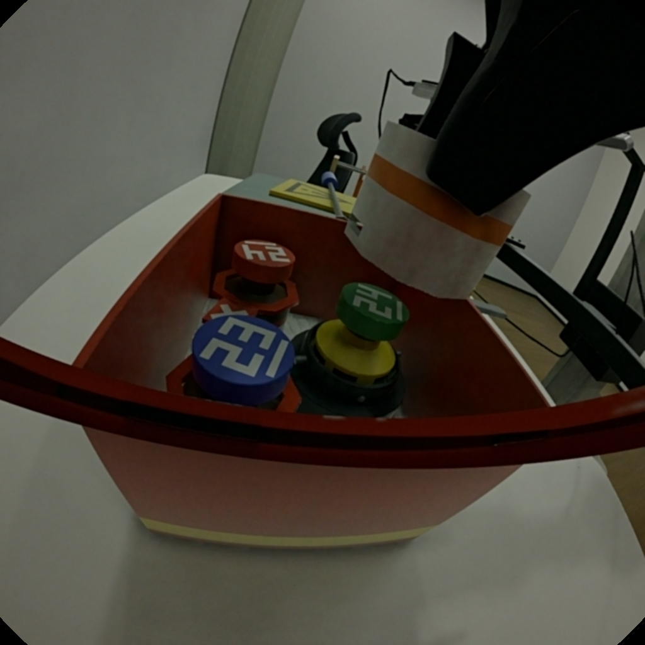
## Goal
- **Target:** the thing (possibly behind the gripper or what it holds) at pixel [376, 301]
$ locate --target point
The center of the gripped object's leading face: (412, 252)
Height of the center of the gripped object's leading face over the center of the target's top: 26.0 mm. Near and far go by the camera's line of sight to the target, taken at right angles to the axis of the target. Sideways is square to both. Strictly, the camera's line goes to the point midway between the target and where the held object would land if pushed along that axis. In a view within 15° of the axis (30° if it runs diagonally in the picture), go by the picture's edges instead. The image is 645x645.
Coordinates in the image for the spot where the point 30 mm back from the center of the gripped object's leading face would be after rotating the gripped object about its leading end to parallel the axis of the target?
(438, 189)
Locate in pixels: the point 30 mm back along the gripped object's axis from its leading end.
(442, 192)
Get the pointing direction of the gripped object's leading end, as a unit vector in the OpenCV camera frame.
[-0.29, 0.71, 0.65]
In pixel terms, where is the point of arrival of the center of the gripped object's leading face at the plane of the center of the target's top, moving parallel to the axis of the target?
(390, 301)
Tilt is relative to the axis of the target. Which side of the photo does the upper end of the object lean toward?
The right.
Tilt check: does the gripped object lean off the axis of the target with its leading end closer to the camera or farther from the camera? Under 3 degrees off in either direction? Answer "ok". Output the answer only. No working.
Farther
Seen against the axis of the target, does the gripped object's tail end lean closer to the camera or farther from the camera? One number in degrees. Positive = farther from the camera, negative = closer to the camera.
-7
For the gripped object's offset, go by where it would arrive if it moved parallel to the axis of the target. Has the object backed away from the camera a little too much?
Yes
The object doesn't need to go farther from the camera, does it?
No, it doesn't.
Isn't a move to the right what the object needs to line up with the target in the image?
No
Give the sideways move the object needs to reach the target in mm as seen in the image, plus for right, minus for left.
-5.7 mm
